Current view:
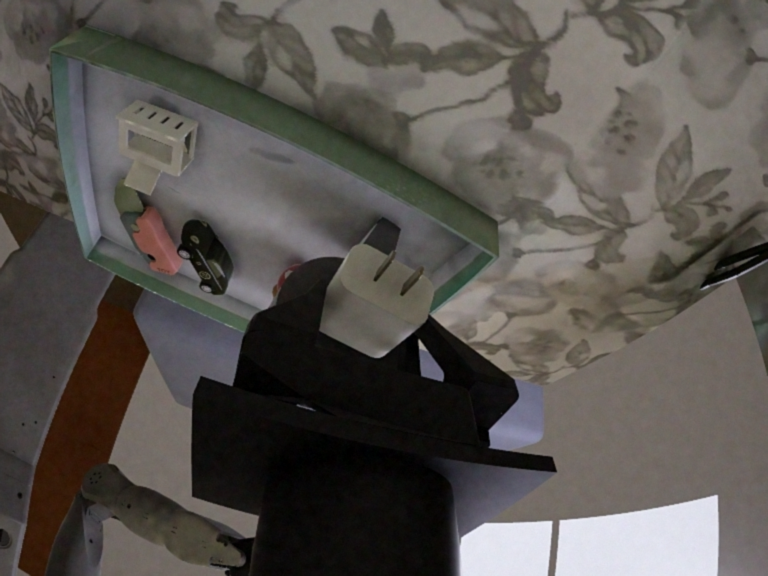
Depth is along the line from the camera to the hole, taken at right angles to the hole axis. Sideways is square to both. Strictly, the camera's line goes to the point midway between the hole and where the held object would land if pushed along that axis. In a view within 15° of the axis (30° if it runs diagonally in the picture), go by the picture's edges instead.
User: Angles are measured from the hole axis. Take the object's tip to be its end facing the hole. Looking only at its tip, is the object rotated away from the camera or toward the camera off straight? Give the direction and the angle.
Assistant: Away from the camera, 3°
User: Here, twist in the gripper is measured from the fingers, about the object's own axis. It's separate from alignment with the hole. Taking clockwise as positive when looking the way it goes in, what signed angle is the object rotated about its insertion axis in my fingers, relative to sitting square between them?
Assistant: 9°
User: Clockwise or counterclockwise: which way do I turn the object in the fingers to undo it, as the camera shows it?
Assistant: counterclockwise
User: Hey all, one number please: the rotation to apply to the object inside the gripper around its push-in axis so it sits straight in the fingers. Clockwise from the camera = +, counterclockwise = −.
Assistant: -9°
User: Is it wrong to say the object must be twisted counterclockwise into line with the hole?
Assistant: Yes
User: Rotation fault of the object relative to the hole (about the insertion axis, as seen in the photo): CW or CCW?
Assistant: CCW
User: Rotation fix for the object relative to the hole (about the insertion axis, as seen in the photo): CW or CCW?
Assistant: CW
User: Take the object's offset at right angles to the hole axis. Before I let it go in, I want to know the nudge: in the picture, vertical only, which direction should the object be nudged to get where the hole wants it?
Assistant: Up
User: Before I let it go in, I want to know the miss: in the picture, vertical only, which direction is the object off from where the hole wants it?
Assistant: Down
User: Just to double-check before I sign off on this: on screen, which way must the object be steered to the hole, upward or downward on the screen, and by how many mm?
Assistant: Upward, 3.7 mm
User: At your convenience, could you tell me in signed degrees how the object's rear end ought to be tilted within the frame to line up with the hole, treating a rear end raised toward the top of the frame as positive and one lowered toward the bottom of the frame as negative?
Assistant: -4°
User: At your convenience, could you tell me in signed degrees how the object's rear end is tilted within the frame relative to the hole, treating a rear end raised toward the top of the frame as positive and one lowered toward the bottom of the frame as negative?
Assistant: +4°
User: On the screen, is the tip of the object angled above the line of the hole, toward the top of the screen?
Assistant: No
